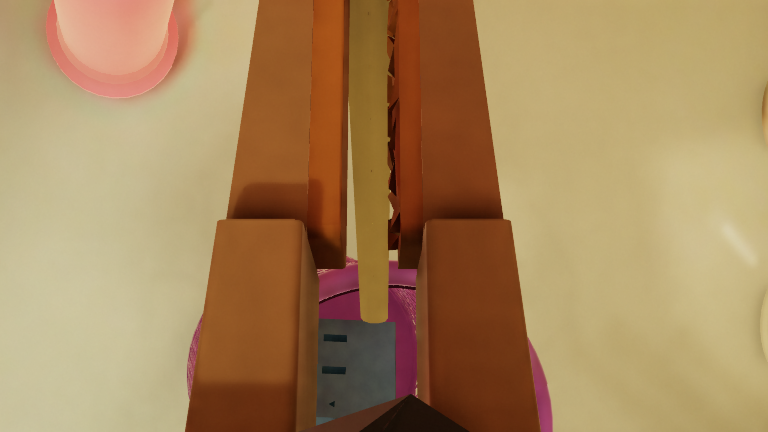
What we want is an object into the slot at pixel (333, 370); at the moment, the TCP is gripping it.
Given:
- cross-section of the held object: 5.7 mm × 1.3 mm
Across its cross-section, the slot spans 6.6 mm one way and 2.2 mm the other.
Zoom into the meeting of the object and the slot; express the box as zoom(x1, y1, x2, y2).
zoom(210, 192, 450, 432)
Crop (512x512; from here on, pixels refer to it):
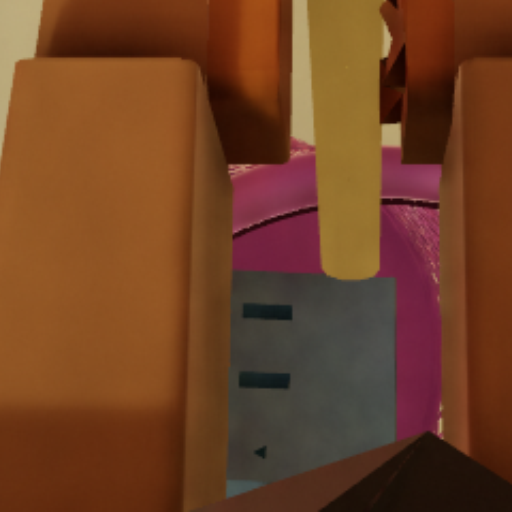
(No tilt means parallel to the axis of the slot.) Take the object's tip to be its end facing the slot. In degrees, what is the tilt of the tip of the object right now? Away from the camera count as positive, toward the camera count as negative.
+4°
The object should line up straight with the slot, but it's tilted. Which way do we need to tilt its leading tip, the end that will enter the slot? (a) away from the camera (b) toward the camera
b
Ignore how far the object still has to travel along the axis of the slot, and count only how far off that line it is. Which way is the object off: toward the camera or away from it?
Toward the camera, 10.6 mm.
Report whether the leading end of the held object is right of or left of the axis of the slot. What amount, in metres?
Right, 0.0080 m
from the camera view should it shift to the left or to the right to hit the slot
to the left
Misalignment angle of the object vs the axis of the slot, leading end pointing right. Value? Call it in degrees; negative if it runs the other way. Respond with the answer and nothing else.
5
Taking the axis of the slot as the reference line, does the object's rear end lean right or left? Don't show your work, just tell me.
Left
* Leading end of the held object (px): (350, 274)
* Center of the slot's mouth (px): (264, 380)
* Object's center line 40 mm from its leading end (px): (347, 72)
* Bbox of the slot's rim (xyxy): [238, 371, 290, 389]
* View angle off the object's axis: 24°
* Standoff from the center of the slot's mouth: 0.0531 m
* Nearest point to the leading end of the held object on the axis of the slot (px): (286, 172)
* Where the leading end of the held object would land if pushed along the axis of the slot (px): (315, 466)
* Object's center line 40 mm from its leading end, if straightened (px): (392, 48)
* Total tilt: 6°
